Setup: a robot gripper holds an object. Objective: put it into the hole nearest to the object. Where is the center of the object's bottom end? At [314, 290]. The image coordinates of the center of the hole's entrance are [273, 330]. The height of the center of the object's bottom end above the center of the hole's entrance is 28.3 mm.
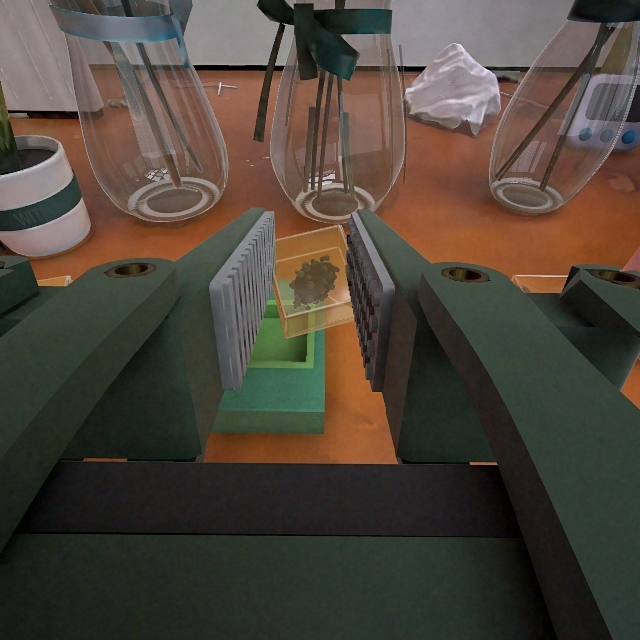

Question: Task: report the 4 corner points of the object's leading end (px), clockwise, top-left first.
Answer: [265, 263], [339, 246], [365, 318], [285, 339]
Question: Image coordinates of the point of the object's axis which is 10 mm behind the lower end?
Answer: [314, 276]
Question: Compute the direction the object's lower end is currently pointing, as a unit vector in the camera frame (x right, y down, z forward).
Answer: [-0.01, 0.38, 0.92]
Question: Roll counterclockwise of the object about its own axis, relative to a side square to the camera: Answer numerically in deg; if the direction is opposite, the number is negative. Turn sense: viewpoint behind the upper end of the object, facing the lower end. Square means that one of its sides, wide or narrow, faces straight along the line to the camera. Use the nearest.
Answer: 15
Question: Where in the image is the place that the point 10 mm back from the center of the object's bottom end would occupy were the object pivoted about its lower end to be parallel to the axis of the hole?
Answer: [314, 269]
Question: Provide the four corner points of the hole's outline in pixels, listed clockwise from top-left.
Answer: [244, 304], [308, 305], [306, 361], [231, 360]
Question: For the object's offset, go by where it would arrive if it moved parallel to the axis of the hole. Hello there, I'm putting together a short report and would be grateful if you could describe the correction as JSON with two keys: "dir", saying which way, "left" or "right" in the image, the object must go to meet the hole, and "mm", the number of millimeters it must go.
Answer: {"dir": "left", "mm": 17.5}
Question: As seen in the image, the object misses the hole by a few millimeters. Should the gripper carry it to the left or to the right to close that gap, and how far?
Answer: To the left, 17.5 mm
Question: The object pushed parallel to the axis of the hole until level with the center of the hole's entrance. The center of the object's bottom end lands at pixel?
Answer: [314, 339]
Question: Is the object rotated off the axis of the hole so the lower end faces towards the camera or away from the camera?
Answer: away
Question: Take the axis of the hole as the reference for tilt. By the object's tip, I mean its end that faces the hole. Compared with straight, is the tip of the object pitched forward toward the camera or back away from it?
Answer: The tip is pitched back away from the camera.
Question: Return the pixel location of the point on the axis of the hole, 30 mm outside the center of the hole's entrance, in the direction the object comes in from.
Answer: [265, 278]
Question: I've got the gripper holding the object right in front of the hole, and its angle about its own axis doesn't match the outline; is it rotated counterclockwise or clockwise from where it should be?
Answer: It's rotated 17° counterclockwise from where it should be.
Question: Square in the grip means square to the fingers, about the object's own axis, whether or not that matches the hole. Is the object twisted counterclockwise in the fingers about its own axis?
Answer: yes
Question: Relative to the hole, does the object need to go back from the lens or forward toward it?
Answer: Back from the lens, 6.4 mm.
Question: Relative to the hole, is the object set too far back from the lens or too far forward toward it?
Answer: Too far forward toward the lens, 6.4 mm.
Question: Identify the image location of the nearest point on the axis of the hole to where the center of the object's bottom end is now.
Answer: [266, 281]
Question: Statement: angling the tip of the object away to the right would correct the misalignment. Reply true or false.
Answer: false
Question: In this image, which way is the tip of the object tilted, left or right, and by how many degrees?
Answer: Right, 2 degrees
